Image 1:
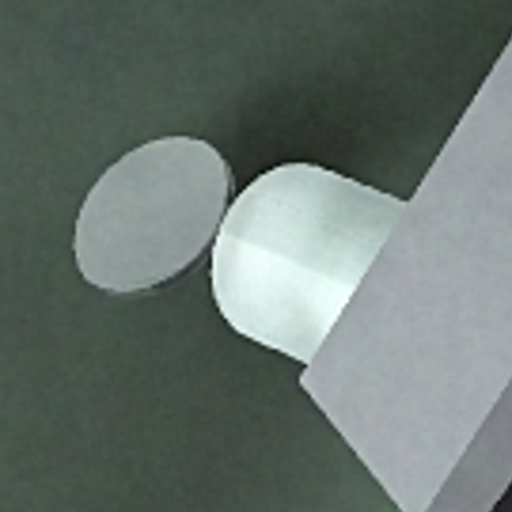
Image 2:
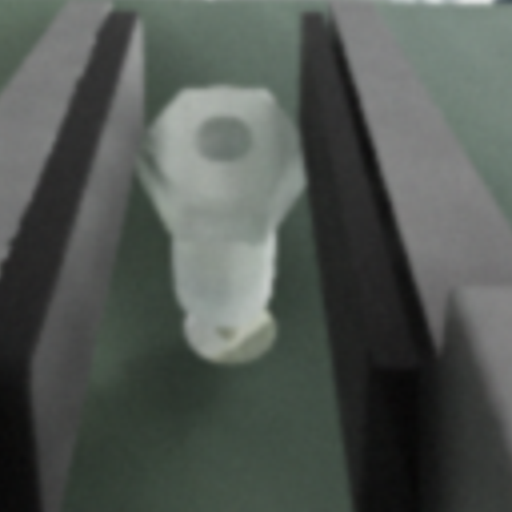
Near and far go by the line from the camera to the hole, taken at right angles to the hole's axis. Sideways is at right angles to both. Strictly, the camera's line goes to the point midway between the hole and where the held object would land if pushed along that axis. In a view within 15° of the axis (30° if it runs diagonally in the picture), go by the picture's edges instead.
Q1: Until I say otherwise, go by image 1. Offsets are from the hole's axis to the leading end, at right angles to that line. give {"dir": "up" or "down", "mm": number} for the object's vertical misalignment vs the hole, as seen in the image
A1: {"dir": "up", "mm": 4}
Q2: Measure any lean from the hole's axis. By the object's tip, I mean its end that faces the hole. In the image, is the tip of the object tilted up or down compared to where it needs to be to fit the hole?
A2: down
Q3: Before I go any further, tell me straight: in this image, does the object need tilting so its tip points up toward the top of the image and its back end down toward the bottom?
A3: Yes
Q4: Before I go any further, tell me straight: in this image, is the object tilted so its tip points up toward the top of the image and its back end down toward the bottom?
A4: No
